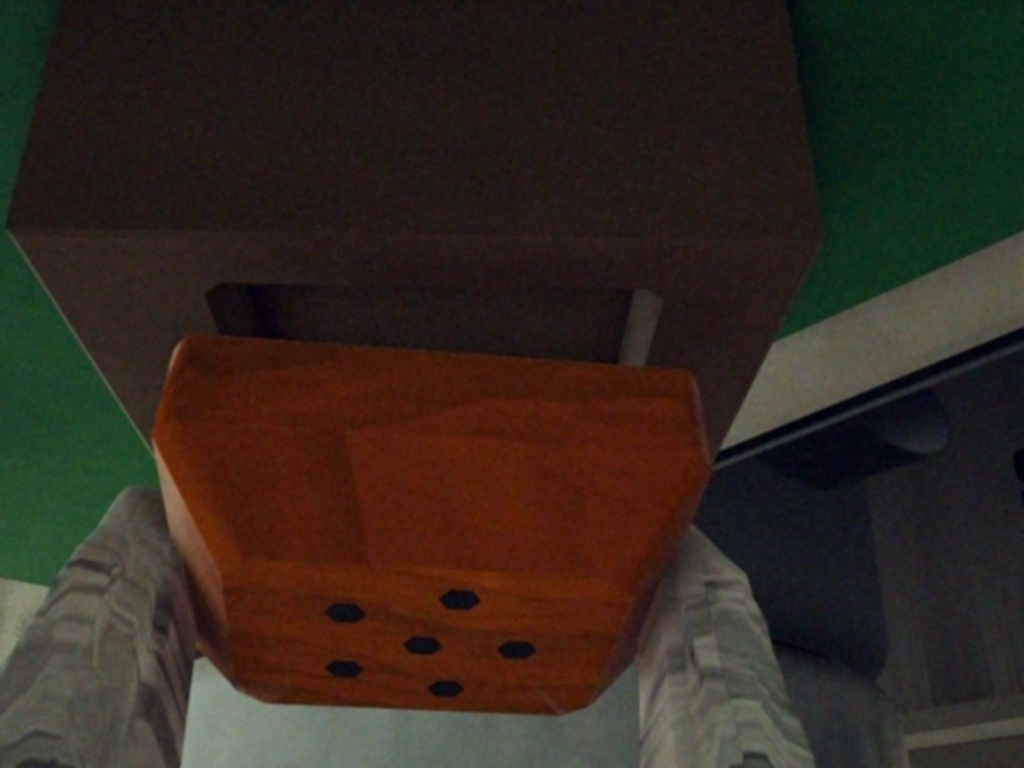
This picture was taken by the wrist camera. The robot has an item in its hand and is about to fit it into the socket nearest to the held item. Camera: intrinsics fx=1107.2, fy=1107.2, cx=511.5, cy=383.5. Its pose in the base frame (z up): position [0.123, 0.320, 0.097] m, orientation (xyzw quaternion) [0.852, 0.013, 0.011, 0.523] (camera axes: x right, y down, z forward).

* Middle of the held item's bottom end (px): (430, 466)
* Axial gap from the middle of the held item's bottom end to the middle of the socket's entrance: 15.4 mm
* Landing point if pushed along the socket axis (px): (435, 326)

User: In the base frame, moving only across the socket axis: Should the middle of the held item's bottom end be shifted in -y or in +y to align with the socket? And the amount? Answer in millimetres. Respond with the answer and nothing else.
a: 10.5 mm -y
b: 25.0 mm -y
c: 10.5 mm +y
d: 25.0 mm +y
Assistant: a

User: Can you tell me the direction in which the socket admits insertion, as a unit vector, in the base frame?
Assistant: [0.00, 0.00, -1.00]

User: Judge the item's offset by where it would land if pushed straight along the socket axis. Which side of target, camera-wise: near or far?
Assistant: Near.

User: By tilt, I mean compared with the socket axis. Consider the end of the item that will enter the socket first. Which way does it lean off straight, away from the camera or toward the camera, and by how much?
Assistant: Away from the camera, 15.1°

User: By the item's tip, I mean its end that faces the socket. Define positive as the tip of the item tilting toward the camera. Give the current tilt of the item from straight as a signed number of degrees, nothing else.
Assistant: -15.1

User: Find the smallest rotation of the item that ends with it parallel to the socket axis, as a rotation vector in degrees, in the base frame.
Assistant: [15, 0, 0]

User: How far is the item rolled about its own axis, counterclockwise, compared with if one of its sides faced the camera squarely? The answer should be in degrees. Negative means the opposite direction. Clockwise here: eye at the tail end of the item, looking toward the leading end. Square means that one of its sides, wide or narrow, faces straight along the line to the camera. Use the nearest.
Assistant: -2.0

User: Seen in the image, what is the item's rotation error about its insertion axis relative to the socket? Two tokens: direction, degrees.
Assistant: clockwise 5.0

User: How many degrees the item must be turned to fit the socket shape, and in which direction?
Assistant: 5.0° counterclockwise

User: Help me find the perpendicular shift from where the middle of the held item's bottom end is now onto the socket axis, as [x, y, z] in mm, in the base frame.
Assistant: [0.1, -10.5, 0.0]

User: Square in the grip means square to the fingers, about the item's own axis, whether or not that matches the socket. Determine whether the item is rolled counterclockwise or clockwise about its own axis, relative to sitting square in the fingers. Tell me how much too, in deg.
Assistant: Clockwise, 1.5 degrees

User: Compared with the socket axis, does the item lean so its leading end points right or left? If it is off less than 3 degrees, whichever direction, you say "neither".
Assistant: neither
